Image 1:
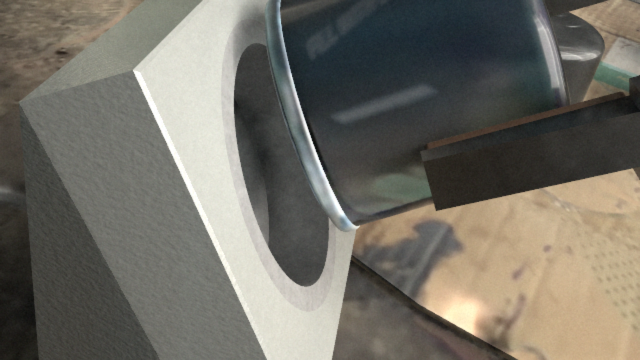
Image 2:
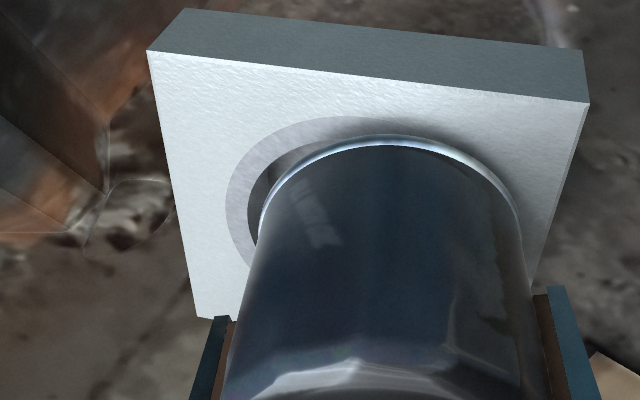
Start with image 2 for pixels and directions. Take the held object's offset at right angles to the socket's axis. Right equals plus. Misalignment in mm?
6.6 mm
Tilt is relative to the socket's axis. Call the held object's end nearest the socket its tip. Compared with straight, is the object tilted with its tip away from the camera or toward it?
It's tilted with its tip away from the camera.
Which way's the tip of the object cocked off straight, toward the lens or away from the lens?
Away
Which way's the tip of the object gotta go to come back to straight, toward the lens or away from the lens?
Toward
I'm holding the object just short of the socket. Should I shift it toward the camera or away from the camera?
I should shift it away from the camera.
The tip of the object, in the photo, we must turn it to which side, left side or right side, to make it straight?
right
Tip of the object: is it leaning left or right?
Left.
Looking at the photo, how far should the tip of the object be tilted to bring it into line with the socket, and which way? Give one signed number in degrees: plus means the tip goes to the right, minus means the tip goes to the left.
7°
